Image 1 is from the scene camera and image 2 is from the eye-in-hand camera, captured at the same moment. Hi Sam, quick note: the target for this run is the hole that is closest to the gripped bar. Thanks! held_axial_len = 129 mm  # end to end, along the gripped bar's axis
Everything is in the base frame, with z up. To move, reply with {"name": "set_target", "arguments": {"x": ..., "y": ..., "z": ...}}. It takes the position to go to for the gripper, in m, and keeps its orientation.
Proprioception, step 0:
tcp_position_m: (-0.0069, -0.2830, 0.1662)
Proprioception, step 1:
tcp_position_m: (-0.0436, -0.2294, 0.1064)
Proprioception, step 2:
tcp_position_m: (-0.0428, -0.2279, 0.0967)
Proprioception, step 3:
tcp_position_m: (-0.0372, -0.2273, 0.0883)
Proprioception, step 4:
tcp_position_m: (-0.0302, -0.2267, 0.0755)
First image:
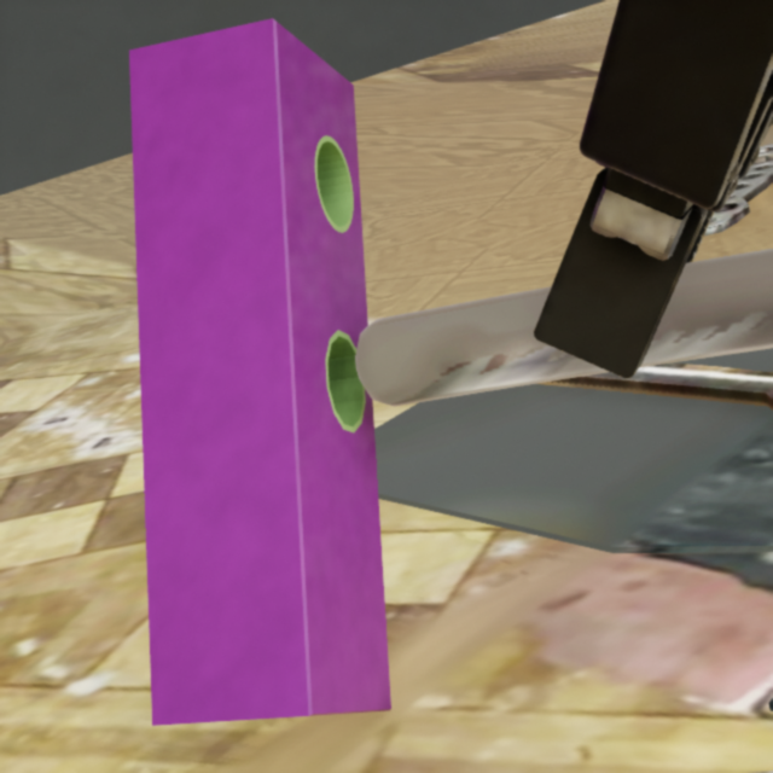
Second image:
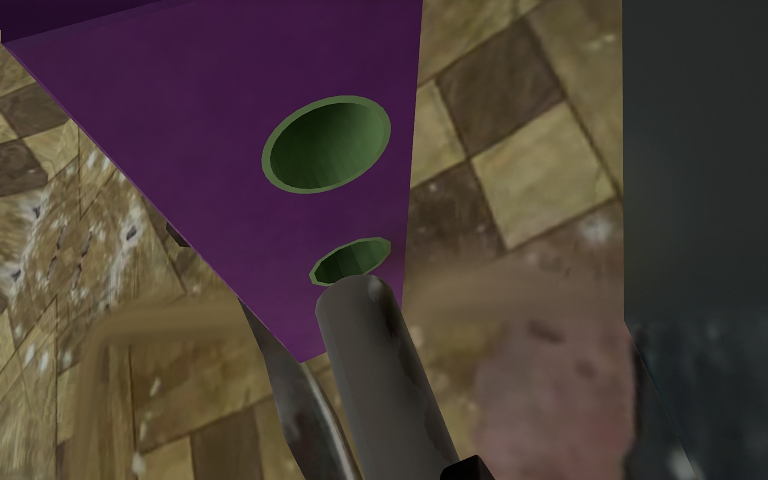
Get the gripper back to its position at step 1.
{"name": "set_target", "arguments": {"x": -0.0436, "y": -0.2294, "z": 0.1064}}
